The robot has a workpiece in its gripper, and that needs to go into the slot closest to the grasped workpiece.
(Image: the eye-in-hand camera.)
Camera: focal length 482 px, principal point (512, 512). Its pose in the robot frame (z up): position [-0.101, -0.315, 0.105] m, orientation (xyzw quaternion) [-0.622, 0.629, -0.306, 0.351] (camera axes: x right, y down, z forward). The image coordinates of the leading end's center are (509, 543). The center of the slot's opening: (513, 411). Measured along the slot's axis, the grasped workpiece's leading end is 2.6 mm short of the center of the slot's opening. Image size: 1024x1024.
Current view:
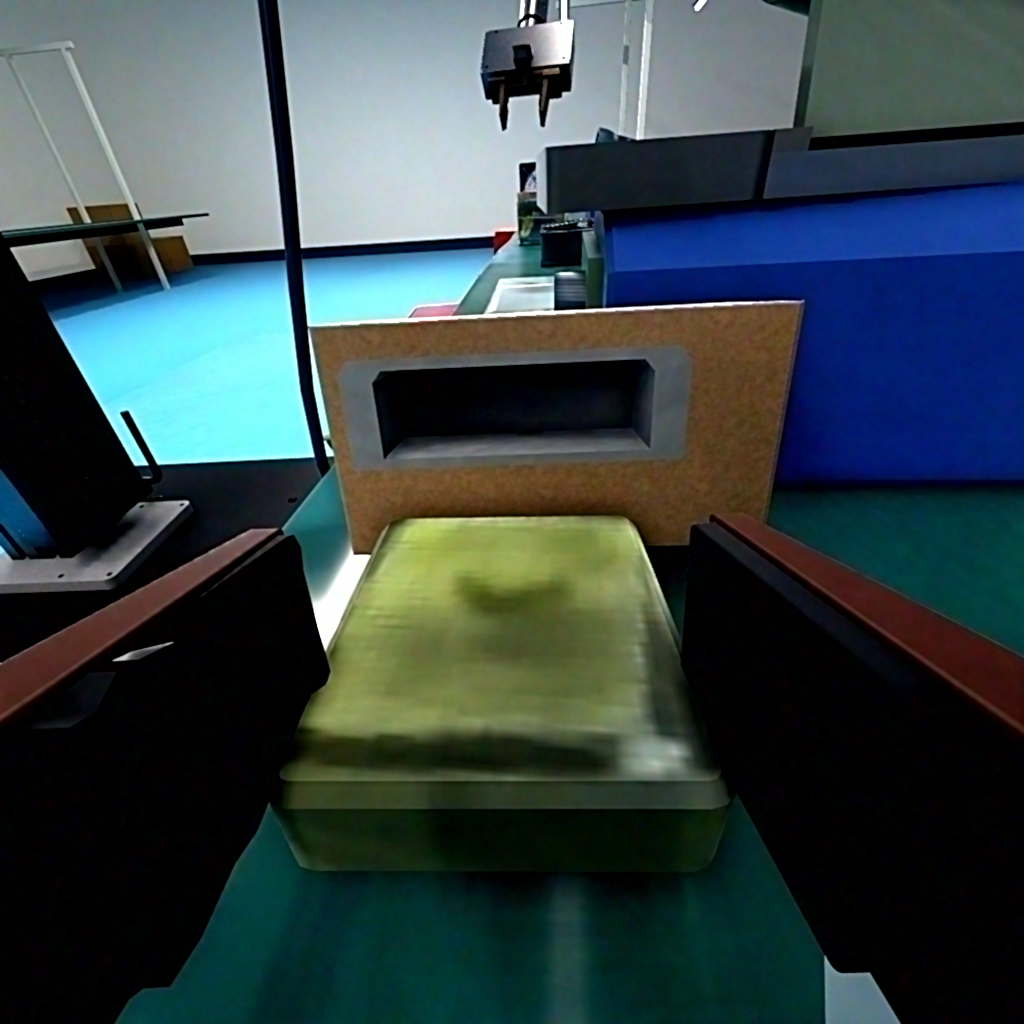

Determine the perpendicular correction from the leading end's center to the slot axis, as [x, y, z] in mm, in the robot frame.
[6.1, -2.5, 29.6]

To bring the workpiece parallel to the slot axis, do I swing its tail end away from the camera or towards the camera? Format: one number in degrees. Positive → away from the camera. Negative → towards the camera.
-6

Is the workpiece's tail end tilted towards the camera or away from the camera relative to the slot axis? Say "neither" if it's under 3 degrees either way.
Away

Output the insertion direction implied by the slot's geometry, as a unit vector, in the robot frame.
[0.98, 0.00, -0.20]

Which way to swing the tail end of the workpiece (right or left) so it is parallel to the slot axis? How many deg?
Left, 2 degrees

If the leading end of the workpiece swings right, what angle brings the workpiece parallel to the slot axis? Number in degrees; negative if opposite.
2
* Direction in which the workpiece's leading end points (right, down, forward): [0.02, -0.49, 0.87]
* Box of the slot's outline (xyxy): [370, 358, 656, 459]
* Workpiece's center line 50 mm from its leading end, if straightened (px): (496, 706)

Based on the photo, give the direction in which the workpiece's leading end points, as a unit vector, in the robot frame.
[1.00, 0.01, -0.09]

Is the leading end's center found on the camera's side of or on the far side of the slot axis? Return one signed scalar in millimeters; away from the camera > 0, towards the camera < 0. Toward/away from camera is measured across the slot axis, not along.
30

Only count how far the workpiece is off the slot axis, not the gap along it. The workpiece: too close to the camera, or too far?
Too far
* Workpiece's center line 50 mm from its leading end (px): (502, 734)

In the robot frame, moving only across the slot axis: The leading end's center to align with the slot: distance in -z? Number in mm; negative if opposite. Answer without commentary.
-30
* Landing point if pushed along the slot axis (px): (509, 538)

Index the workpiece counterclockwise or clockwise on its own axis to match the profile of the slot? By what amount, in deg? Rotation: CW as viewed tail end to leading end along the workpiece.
Counterclockwise, 1 degree
